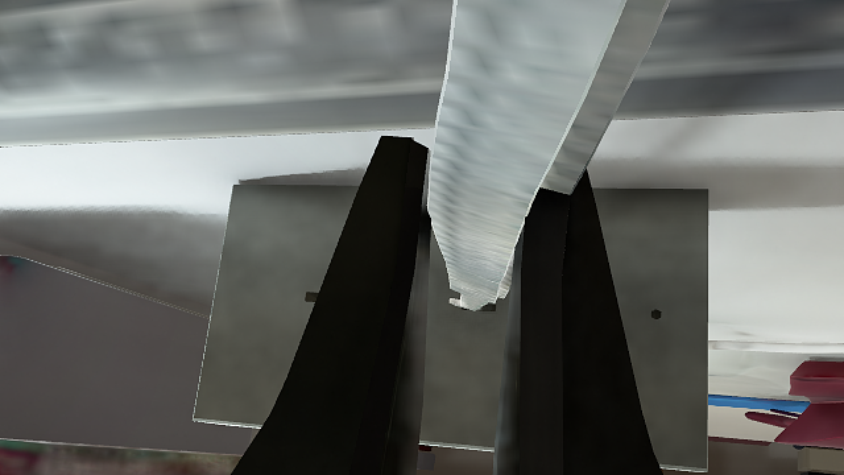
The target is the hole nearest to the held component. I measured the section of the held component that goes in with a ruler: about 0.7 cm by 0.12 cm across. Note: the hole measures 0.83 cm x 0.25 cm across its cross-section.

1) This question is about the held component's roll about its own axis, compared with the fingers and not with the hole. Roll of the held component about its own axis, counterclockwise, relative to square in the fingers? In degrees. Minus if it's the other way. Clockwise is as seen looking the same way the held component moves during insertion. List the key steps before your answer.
Across its leading end, its midline runs from (451, 301) to (475, 309)
Square in the fingers, that would run from (450, 304) to (475, 306)
So it's rolled about 12° clockwise
Answer: -12
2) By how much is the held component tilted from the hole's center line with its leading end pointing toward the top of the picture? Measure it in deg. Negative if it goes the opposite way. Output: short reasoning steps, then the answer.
Leading end at (463, 305)
50 mm back along its center line: (468, 277)
If it were straight, that would be at (405, 246)
The difference has a component of 32.3 px toward the bottom of the picture
At about 5.68 px/mm, that's 32.3 / 5.68 = 5.7 mm
Its back end leans asin(5.7 / 50) = 7° that way, so its leading end points toward the top of the picture
Answer: +7
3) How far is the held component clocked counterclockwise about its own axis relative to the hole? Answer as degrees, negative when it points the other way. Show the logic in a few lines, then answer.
Across its leading end, its midline runs from (451, 301) to (475, 309)
Matched to the hole, that would run from (450, 304) to (476, 306)
So it's rolled about 12° clockwise
Answer: -12
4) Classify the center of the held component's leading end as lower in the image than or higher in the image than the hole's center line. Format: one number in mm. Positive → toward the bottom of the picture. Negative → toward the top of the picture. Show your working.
Leading end at (463, 305), hole at (478, 305)
Gap along the axis ≈ 6.3 mm
Pushed straight in, it lands at (468, 310)
Its miss has a component of 4.8 px toward the bottom of the picture
Scale that way ≈ 4.13 px/mm
Offset = 4.8 / 4.13 = 1.2 mm
Answer: +1.2
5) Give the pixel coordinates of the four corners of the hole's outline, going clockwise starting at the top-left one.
(462, 299), (496, 301), (495, 311), (461, 309)
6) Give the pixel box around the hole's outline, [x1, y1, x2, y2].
[461, 299, 496, 311]
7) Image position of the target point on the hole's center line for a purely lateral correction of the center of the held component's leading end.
(473, 299)
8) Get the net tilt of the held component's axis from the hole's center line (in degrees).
14°
